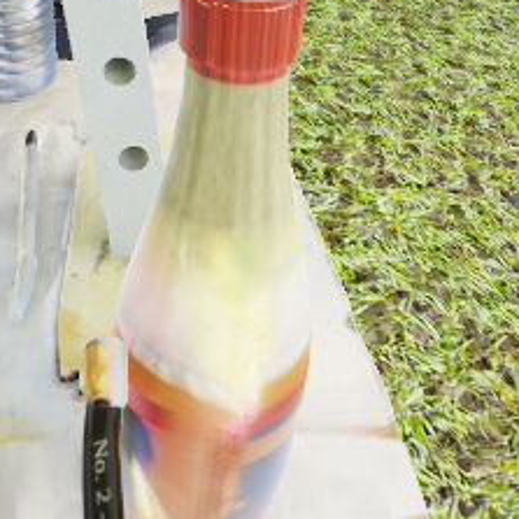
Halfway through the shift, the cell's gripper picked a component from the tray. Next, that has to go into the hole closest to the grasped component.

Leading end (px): (105, 349)
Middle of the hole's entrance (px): (119, 71)
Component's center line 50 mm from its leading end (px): (112, 500)
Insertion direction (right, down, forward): [-0.01, -0.71, 0.70]
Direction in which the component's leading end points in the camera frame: [-0.03, -0.67, 0.74]
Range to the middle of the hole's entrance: 34.5 cm
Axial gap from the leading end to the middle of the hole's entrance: 153.3 mm
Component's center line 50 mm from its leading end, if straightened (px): (108, 507)
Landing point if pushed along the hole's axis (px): (99, 71)
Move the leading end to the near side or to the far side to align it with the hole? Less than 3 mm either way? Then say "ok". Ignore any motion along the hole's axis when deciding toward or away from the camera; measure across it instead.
ok
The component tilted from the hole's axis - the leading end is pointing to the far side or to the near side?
Far side
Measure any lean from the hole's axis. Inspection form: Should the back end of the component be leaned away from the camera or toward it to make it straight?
The back end should be leaned 3° away from the camera.
